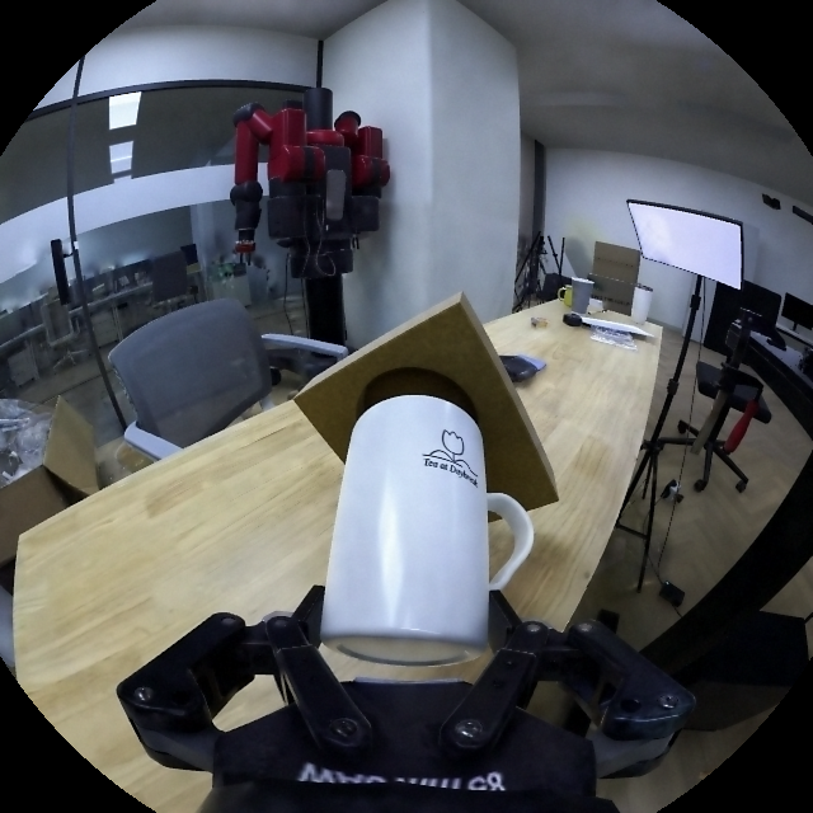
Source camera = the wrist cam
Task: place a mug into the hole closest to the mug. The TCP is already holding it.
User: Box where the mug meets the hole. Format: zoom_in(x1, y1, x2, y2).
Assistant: zoom_in(170, 340, 570, 740)
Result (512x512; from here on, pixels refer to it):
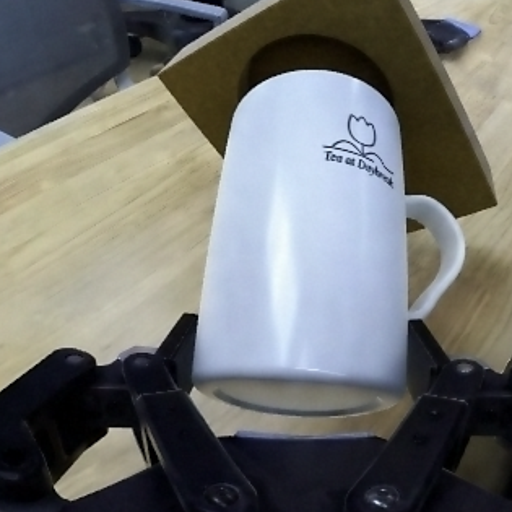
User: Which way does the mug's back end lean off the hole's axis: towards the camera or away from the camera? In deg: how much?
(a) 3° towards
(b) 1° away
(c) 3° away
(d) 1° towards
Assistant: c
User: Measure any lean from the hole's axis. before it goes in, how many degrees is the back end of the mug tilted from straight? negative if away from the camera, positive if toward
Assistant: -3°
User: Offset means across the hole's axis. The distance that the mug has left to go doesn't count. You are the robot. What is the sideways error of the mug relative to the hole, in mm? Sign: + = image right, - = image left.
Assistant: +5.6 mm
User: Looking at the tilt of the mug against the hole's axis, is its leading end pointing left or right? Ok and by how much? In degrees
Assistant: Left, 9°
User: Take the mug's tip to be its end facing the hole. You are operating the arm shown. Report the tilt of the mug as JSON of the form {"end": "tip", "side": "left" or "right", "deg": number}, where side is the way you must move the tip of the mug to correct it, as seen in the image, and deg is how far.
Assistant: {"end": "tip", "side": "right", "deg": 9}
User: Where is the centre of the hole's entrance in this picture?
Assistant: [313, 107]
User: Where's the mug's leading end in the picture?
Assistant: [315, 138]
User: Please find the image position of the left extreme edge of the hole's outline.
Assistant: [238, 83]
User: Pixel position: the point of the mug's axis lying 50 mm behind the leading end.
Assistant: [310, 218]
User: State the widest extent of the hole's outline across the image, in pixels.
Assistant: 159 px
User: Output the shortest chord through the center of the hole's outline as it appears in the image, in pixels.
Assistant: 130 px
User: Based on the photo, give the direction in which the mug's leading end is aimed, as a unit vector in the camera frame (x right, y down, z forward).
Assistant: [0.06, -0.58, 0.81]
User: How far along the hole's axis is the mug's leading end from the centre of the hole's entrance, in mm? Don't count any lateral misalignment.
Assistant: 24.8 mm
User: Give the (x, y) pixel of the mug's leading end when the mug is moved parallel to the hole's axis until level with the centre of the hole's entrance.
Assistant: [323, 111]
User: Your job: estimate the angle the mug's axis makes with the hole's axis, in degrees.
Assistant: 9°
